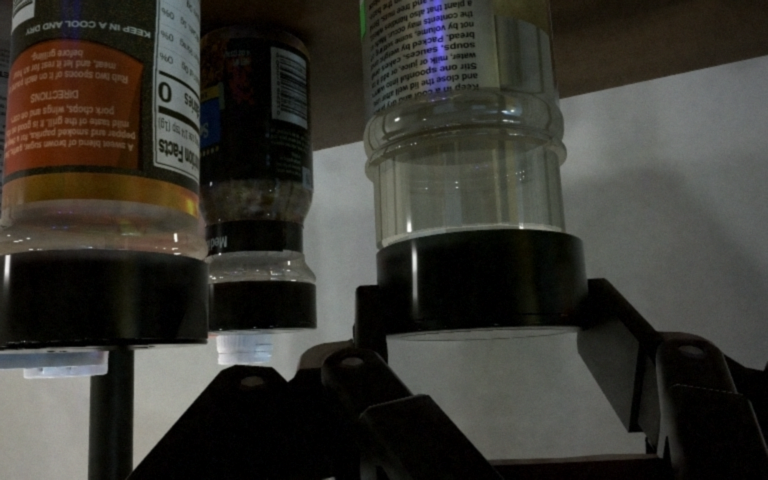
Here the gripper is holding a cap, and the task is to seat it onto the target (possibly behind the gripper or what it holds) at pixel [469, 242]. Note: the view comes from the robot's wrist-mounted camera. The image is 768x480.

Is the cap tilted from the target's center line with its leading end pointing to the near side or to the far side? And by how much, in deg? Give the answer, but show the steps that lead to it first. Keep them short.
If it were straight, the cap would be seen about 81° from end-on
It's seen about 80° from end-on
Its back end leans 81 - 80 = 1° to the near side, so its leading end points to the far side
Answer: Far side, 1 deg
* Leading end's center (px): (477, 251)
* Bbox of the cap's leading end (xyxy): [376, 228, 583, 268]
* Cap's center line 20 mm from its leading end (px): (482, 326)
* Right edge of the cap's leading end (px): (582, 245)
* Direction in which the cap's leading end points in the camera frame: [-0.03, -0.98, 0.21]
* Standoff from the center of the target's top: 3.0 mm
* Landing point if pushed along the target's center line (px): (476, 240)
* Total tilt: 2 deg
